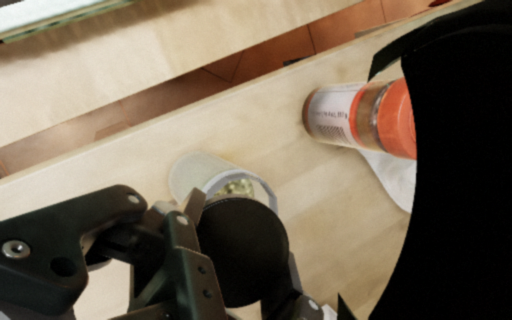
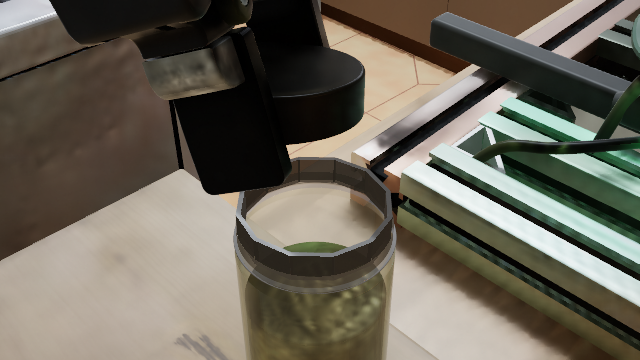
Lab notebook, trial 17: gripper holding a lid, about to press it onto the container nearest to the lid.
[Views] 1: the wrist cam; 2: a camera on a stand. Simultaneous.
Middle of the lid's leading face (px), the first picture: (231, 245)
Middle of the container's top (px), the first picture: (242, 215)
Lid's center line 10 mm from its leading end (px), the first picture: (234, 252)
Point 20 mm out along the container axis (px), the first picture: (257, 226)
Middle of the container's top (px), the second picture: (314, 202)
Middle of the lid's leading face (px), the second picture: (271, 110)
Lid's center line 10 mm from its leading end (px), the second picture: (270, 75)
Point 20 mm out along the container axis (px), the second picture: (313, 144)
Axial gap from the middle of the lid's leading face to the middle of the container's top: 23.5 mm
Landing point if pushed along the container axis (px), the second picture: (274, 178)
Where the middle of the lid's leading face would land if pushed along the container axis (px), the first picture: (217, 230)

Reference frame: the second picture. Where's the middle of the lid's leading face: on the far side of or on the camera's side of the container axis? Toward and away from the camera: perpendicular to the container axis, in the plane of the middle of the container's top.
Far side

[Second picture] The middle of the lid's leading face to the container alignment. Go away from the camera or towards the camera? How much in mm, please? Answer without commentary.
Towards, 11.8 mm

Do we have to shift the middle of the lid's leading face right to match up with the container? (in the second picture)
Yes

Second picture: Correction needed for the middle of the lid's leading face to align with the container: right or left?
Right

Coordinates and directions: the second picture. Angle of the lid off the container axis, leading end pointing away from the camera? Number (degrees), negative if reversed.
-12

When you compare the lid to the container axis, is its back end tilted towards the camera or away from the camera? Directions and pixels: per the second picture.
Away

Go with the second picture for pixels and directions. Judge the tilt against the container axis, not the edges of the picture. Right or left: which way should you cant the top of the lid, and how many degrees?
Left, 2 degrees

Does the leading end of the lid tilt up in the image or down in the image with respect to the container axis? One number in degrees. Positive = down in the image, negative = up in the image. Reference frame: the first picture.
6

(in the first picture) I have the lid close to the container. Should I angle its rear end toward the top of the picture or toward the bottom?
Bottom
